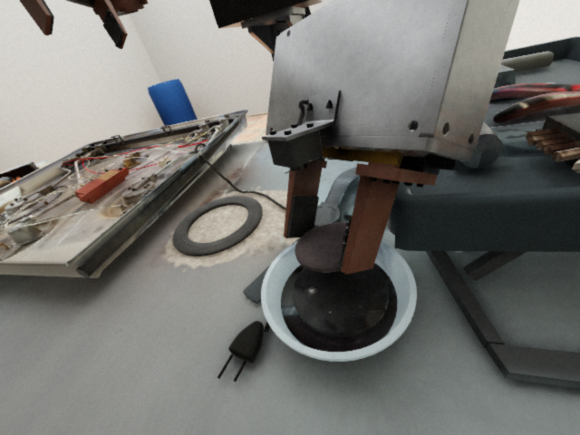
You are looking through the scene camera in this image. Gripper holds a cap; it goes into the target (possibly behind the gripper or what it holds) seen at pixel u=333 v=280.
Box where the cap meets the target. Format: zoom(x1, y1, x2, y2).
zoom(240, 170, 500, 430)
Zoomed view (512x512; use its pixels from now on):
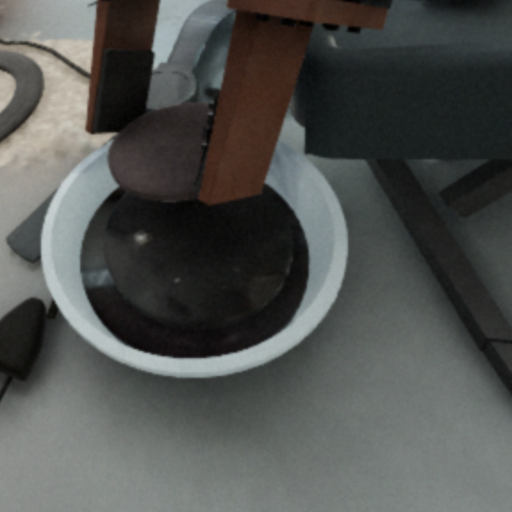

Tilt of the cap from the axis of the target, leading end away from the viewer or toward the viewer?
toward

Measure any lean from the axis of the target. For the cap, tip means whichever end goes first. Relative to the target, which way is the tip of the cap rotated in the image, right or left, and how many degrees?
Right, 3 degrees

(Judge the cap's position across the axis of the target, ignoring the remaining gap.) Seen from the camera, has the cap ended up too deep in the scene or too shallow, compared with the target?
Too deep
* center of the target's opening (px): (183,216)
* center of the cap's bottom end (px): (180,151)
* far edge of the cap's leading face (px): (174,112)
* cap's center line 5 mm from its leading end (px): (178,141)
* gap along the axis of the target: 0.014 m
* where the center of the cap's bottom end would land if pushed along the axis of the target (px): (184,176)
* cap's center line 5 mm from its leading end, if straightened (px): (179,142)
